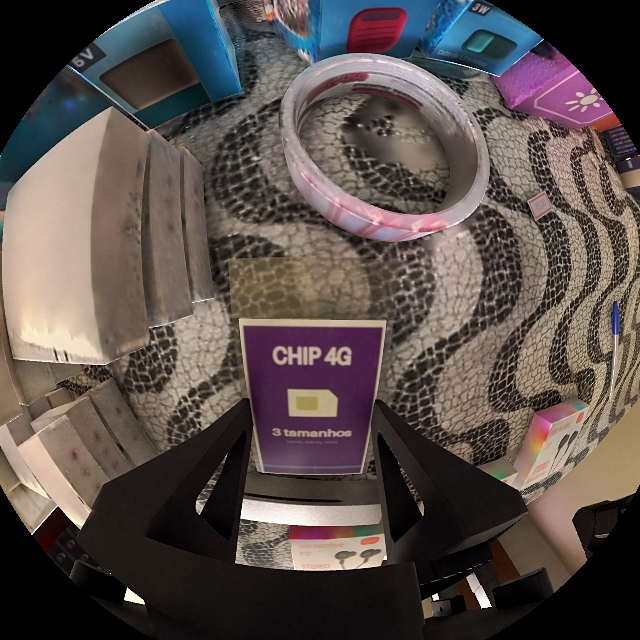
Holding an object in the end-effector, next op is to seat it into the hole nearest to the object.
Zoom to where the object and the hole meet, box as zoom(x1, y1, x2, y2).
zoom(90, 170, 470, 550)
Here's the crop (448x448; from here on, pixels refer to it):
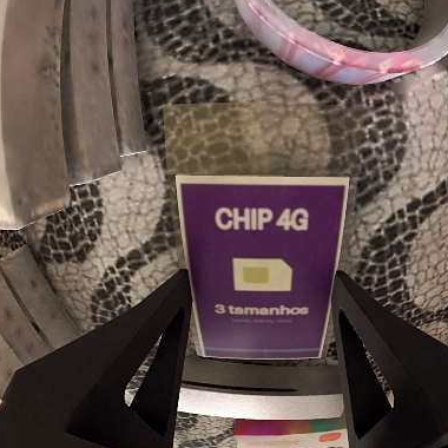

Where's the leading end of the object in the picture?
[261, 358]

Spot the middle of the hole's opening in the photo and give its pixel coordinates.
[236, 388]

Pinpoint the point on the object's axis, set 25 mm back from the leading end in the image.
[261, 324]

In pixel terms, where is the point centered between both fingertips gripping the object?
[261, 283]

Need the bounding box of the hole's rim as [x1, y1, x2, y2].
[175, 380, 298, 392]

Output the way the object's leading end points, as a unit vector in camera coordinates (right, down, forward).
[-0.02, 0.95, 0.31]

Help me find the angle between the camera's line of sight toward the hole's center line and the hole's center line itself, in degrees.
38

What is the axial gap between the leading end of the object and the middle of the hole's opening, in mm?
22

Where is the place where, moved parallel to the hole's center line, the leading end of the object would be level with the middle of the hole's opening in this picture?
[259, 384]

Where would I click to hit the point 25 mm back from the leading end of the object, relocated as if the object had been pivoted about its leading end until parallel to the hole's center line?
[265, 319]

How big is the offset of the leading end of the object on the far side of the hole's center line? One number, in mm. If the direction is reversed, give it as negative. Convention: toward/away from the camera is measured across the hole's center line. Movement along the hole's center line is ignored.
3

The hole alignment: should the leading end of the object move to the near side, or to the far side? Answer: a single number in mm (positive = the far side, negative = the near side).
-3

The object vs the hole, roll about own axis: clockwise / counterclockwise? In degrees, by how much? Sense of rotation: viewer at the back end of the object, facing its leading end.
0 degrees

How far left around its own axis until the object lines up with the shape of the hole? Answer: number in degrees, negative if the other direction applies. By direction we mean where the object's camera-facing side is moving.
0

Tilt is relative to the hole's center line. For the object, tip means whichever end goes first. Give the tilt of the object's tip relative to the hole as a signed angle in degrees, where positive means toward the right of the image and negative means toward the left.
+3°

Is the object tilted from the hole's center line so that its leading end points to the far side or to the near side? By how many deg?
8 degrees to the far side

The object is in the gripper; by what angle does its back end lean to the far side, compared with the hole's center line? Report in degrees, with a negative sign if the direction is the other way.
-8
